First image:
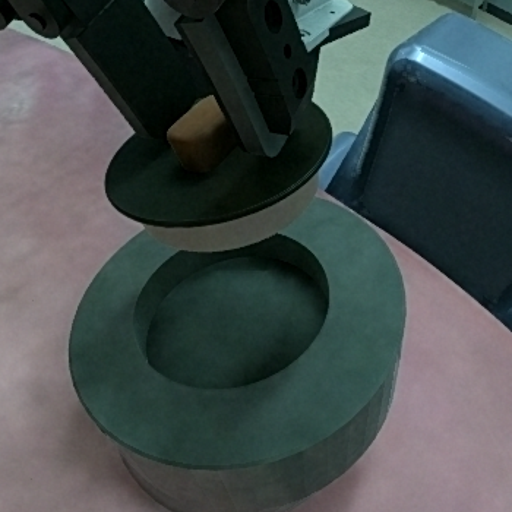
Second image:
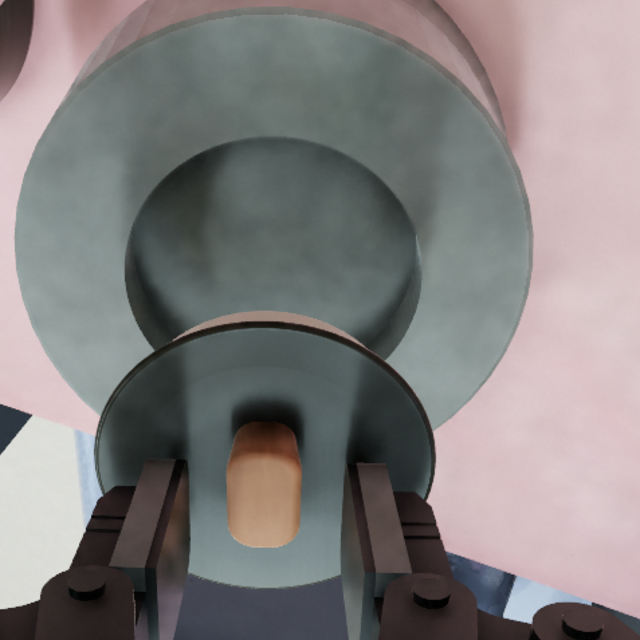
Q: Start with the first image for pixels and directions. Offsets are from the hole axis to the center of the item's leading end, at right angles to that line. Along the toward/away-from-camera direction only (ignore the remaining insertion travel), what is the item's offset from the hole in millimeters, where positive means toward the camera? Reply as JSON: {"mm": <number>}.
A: {"mm": -8.3}
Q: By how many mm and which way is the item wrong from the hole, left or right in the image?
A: 9.4 mm right
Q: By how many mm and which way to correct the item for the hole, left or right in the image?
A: 9.4 mm left
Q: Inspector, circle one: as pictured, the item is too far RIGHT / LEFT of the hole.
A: Right
